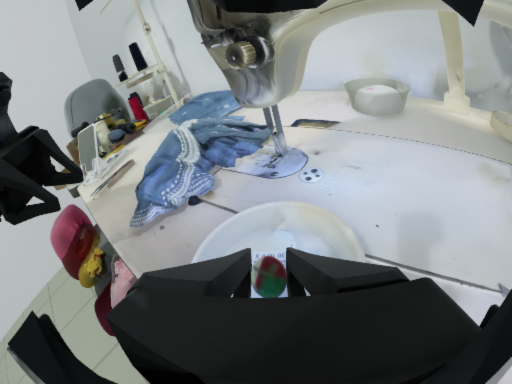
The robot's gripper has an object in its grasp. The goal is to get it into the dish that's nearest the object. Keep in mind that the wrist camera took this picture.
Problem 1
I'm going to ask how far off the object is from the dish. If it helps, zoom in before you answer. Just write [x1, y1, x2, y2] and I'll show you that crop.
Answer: [150, 84, 450, 384]
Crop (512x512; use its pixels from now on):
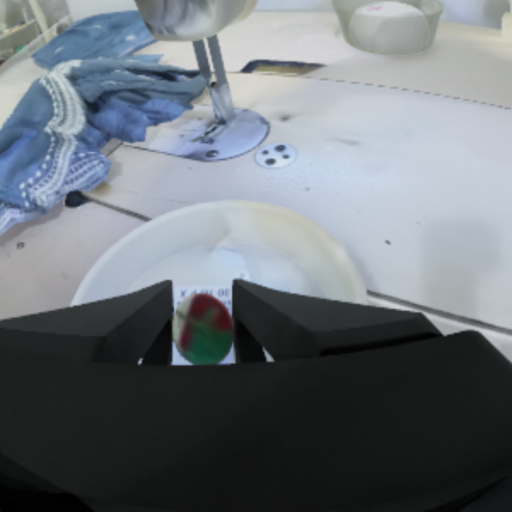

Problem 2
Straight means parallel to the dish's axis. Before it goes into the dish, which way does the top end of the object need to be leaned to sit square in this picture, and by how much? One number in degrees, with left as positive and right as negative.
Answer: 8°

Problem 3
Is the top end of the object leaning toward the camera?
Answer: Yes

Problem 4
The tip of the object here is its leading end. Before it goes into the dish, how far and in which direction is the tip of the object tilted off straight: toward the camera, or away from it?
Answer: 11° away from the camera

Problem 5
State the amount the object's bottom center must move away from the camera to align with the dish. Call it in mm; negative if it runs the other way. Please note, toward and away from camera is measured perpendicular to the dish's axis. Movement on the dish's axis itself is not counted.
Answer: 11.6

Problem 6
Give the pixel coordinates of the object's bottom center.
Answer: (202, 333)

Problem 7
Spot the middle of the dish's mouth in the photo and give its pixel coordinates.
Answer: (206, 306)

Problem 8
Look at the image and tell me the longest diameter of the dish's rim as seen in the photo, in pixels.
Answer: 292 px

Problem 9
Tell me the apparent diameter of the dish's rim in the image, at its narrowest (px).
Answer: 241 px

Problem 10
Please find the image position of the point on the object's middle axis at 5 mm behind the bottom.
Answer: (202, 327)

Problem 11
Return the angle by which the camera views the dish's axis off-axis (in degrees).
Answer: 35 degrees

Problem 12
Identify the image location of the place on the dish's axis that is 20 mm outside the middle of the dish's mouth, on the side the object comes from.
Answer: (193, 271)

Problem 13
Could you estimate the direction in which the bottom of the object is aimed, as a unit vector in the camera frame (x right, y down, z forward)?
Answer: [0.05, 0.70, 0.72]

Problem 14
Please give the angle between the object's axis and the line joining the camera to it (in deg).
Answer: 22 degrees

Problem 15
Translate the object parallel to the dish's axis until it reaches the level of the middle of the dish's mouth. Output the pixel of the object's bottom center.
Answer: (204, 338)

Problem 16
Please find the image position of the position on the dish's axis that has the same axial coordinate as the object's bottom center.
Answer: (204, 301)
